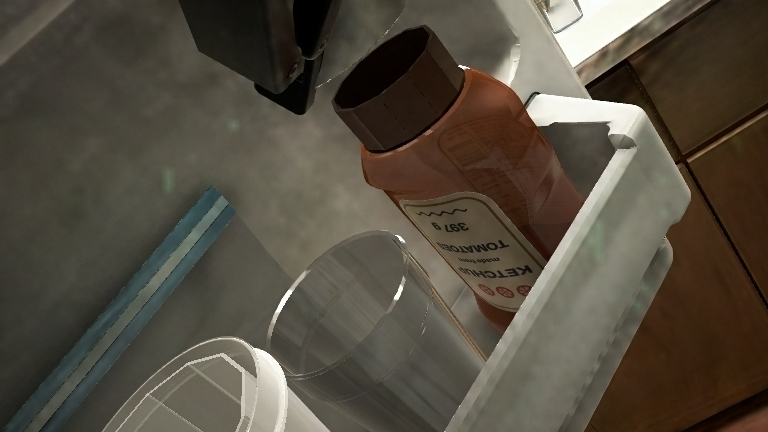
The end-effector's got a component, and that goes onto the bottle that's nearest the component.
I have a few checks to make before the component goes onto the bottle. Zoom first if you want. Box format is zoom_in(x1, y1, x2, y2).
zoom_in(250, 0, 510, 260)
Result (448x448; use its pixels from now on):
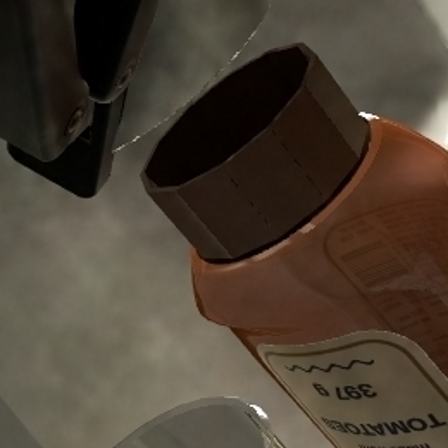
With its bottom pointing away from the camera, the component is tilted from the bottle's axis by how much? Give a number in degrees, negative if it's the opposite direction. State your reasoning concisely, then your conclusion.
If it were straight, the component would be seen about 75° from end-on
It's seen about 76° from end-on
Its top leans 76 - 75 = 1° farther from the camera, so its bottom points closer to the camera
=> -1
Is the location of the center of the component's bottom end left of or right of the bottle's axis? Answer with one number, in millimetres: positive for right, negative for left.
-3.3
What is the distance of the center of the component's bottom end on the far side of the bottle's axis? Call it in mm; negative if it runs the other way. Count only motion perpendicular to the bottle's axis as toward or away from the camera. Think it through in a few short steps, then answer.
Bottom at (170, 72), bottle at (224, 115)
Gap along the axis ≈ 15.1 mm
Pushed straight on, it lands at (213, 125)
Its miss has a component of 0.3 px closer to the camera
Scale that way ≈ 1.44 px/mm
Offset = 0.3 / 1.44 = 0.2 mm
=> -0.2
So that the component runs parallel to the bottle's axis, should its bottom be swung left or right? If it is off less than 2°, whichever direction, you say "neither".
neither
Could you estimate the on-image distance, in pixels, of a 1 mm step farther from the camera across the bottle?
1.4
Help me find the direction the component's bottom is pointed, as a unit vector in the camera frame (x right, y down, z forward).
[0.60, 0.66, 0.45]
